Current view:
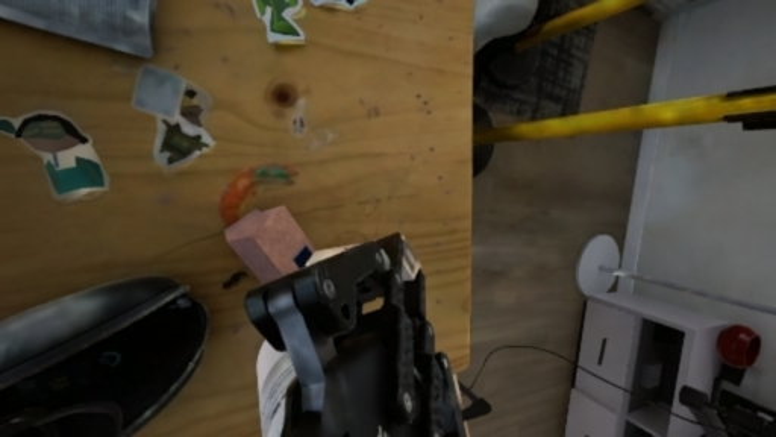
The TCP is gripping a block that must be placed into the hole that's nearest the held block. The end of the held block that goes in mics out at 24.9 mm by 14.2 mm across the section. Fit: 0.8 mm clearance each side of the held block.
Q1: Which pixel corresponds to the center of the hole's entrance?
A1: [309, 266]
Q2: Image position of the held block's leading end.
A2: [319, 270]
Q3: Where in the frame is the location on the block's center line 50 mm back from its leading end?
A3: [375, 263]
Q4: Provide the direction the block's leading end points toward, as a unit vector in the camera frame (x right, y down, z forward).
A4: [-0.82, 0.18, 0.55]
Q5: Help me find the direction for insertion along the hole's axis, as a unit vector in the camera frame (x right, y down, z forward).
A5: [-0.80, 0.15, 0.59]
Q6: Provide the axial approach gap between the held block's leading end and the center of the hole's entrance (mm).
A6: 14 mm
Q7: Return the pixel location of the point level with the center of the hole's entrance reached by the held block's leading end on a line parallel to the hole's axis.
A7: [306, 271]
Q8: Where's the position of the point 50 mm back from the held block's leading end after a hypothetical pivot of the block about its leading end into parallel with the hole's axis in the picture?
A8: [374, 265]
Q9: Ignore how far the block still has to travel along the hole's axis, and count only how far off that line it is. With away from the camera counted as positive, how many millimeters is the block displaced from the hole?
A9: -3 mm
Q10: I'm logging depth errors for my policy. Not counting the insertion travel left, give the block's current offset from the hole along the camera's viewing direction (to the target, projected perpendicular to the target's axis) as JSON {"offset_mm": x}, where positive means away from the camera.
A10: {"offset_mm": -3}
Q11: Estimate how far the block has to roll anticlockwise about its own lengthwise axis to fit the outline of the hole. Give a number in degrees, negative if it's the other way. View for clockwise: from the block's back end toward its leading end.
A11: -3
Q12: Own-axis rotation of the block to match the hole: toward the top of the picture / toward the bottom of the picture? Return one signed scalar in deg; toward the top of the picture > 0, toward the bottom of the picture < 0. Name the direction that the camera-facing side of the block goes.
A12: 3
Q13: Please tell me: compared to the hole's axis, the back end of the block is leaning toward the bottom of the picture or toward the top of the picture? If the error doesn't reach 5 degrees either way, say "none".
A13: none
